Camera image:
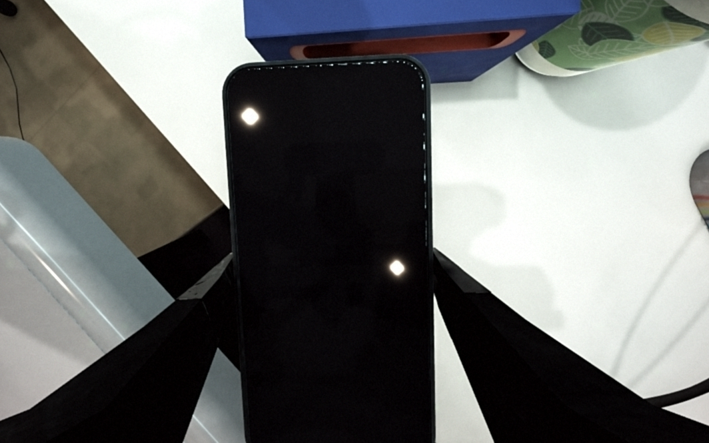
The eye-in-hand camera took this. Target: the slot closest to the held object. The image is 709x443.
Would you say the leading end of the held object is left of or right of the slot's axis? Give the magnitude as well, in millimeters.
left, 31.2 mm
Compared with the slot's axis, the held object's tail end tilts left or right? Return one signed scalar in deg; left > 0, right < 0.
0
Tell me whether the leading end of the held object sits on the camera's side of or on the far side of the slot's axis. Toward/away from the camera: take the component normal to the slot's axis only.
camera's side
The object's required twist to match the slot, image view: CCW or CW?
CCW
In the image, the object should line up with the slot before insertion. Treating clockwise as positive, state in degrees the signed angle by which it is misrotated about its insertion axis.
+2°
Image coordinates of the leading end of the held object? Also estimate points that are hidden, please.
[323, 60]
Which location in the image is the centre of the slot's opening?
[400, 47]
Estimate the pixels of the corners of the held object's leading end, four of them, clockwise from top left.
[234, 60], [413, 50], [406, 60], [244, 69]
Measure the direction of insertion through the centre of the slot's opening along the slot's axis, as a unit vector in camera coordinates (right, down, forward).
[-0.04, -1.00, -0.06]
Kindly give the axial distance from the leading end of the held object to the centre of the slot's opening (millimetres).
7.6 mm
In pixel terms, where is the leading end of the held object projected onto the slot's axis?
[401, 65]
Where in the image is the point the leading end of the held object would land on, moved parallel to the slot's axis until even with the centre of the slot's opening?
[322, 40]
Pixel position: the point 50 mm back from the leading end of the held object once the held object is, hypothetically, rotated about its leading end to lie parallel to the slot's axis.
[328, 187]
